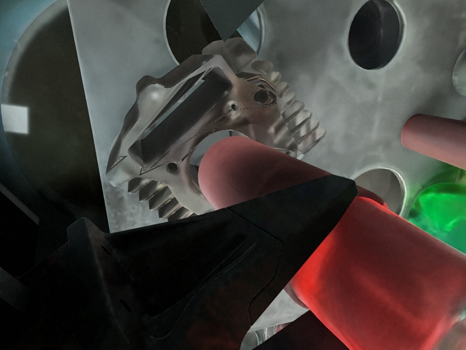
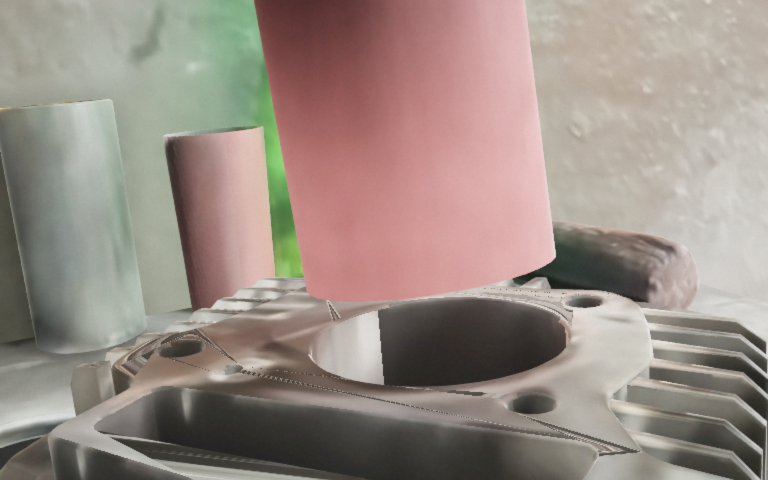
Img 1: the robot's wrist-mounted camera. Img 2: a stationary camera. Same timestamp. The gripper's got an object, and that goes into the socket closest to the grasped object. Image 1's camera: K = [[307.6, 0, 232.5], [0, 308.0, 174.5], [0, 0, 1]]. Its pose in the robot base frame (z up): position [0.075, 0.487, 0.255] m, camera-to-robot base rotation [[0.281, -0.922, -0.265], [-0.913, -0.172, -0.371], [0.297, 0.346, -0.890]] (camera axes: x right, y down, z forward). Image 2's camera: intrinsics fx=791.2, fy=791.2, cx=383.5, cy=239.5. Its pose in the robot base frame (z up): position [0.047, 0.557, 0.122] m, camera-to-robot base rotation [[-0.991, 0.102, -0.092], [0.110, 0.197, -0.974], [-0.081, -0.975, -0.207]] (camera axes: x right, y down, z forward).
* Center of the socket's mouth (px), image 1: (226, 166)
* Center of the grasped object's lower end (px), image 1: (233, 172)
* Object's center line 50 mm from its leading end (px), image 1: (274, 203)
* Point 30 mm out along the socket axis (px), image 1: (240, 183)
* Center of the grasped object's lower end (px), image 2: (429, 269)
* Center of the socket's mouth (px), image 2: (438, 334)
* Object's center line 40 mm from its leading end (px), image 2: (396, 51)
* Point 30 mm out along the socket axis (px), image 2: (426, 176)
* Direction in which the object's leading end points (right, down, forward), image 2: [0.16, 0.98, 0.13]
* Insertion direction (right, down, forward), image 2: [0.08, 0.98, 0.21]
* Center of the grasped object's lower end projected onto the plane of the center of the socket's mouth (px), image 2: (434, 333)
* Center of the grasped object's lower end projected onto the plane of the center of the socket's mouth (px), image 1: (228, 166)

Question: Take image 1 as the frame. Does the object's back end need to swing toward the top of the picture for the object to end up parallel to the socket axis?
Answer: No

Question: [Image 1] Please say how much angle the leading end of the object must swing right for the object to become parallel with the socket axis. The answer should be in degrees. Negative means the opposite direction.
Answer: 6

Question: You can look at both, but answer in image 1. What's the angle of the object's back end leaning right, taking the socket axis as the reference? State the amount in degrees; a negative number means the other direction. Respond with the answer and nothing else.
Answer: 6
